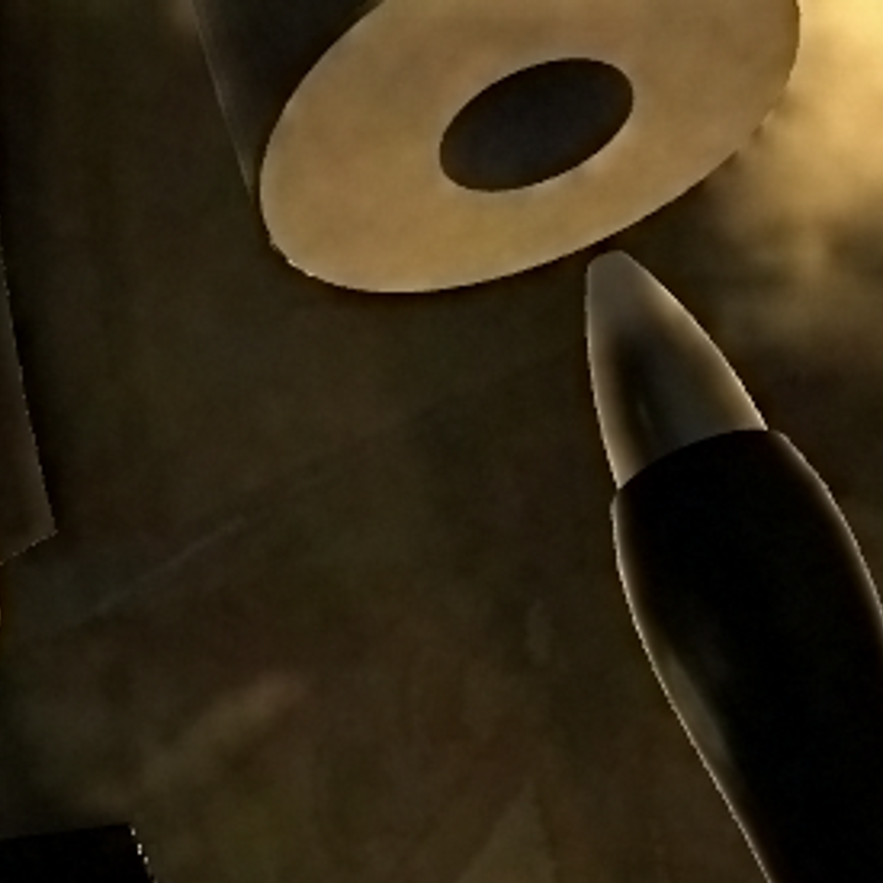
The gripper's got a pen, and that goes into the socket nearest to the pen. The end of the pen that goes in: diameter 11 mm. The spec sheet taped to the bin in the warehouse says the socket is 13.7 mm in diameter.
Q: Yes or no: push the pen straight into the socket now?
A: No. Swing the pen's tail end 2° to the right and 3° away from the viewer, pivoting on its leading end. Move the pen 0.2 cm away from the viewer. Then slide it straight in.
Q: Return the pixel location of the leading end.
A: (606, 260)
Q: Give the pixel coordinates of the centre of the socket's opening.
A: (537, 127)
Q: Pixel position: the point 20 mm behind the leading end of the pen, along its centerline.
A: (720, 527)
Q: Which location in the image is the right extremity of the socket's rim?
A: (632, 86)
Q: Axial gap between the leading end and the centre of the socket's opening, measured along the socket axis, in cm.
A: 1.4 cm
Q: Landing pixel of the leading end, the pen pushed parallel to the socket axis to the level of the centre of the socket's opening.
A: (531, 110)
